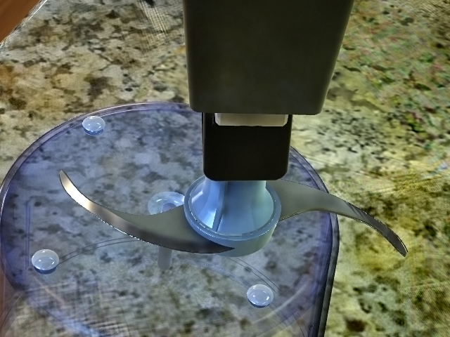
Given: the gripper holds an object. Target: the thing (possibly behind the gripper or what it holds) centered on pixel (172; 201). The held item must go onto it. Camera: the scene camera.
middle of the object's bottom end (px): (229, 225)
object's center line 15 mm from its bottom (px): (234, 190)
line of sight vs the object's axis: 43°
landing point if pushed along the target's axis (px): (222, 267)
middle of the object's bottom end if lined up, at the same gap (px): (177, 159)

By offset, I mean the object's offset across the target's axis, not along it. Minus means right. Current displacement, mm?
-19 mm

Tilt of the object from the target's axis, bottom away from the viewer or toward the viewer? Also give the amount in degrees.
away, 1°

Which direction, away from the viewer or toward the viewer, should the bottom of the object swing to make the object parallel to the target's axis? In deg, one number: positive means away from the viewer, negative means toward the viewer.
-1

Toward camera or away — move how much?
27 mm away from the camera.

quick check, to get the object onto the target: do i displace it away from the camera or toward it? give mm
away from the camera, 27 mm

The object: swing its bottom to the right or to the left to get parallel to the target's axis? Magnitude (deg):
left, 1°
